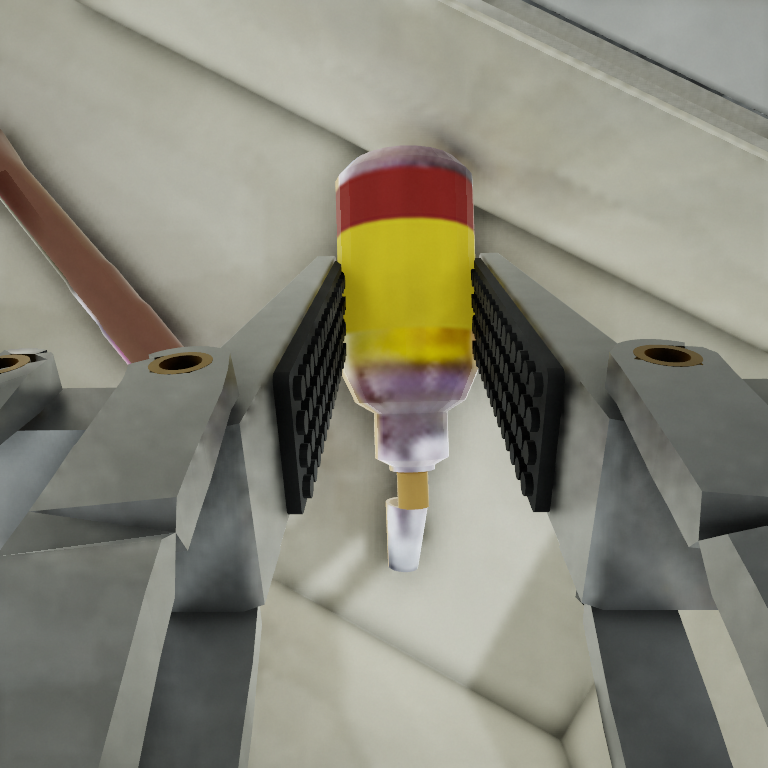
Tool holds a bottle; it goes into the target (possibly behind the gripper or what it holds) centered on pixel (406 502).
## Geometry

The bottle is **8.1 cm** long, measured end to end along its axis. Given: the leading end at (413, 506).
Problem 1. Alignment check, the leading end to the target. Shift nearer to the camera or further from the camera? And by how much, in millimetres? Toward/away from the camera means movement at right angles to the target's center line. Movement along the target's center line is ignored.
8.4 mm further

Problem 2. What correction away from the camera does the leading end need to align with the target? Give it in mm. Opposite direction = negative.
8.4

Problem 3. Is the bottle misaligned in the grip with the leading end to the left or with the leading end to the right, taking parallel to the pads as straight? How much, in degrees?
1° right

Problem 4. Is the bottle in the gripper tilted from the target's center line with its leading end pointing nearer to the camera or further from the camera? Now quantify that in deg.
5° nearer

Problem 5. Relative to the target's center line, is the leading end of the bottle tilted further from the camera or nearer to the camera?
Nearer
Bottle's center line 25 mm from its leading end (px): (410, 401)
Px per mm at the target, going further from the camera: 1.1
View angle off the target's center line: 74°
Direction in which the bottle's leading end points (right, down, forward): [0.03, 1.00, -0.02]
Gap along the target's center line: 1.6 mm
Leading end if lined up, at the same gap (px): (407, 496)
